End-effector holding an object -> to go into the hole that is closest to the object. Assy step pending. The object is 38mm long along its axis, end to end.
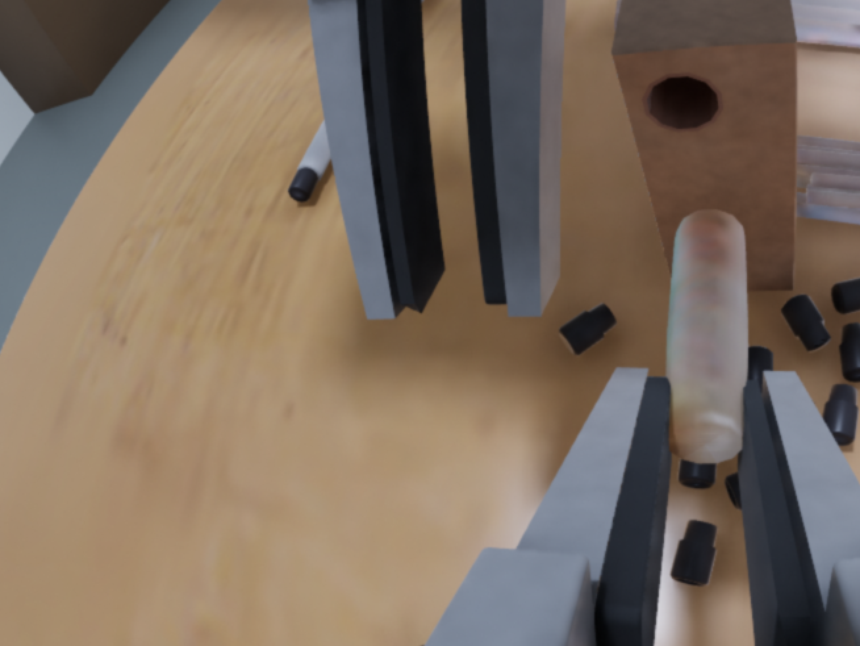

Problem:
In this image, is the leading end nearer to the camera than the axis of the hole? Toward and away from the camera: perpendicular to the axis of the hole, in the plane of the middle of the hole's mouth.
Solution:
no

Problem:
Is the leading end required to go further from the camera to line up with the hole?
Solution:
no

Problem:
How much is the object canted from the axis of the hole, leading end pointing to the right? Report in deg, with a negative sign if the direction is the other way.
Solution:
+1

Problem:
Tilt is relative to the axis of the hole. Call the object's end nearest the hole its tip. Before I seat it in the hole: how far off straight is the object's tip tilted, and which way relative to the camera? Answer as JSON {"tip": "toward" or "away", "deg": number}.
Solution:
{"tip": "away", "deg": 12}

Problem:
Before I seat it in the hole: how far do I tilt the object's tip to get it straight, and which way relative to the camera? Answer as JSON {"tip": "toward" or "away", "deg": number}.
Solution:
{"tip": "toward", "deg": 12}

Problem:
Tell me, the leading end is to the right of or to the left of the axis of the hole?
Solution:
right

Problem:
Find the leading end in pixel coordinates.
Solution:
(710, 231)

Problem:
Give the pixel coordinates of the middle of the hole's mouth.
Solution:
(682, 103)

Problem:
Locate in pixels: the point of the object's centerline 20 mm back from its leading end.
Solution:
(708, 328)

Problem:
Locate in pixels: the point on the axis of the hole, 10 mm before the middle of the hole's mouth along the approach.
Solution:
(680, 142)

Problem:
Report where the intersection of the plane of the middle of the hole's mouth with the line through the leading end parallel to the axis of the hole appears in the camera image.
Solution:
(711, 119)

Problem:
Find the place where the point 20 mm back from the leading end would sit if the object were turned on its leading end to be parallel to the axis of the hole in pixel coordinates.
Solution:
(708, 346)
